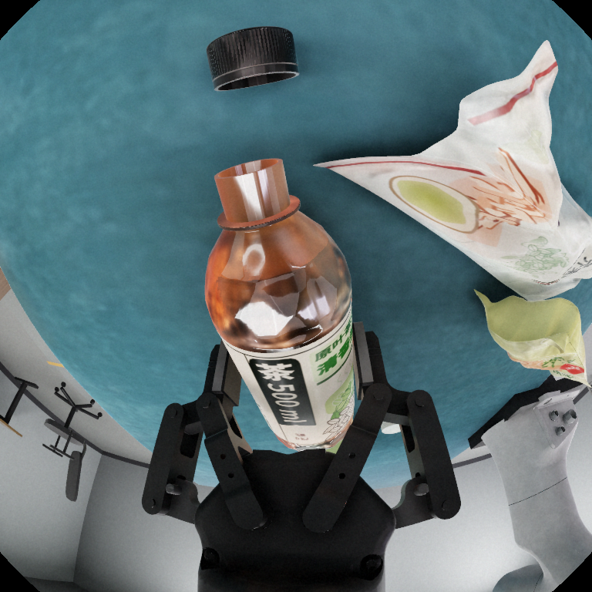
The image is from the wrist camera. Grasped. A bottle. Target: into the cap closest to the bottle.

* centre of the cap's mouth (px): (256, 81)
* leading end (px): (247, 167)
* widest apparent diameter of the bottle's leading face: 70 px
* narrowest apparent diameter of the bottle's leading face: 11 px
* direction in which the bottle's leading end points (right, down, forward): [-0.16, -0.76, -0.62]
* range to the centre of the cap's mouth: 10.4 cm
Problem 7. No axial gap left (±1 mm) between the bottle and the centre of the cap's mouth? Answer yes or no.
no
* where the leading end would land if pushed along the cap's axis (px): (230, 85)
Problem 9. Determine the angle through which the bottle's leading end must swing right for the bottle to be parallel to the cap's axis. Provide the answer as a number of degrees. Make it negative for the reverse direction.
0.9
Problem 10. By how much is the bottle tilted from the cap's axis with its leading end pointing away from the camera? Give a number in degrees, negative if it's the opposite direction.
0.2
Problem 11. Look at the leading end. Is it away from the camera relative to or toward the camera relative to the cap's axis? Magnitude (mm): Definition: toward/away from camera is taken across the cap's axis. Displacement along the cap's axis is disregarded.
Can't tell exactly from this view: somewhere between 7.0 mm toward and 5.0 mm away. A closer look or another angle would help.
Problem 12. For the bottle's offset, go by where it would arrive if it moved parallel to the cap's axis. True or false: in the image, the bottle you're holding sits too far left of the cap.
True
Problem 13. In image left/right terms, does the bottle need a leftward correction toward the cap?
No
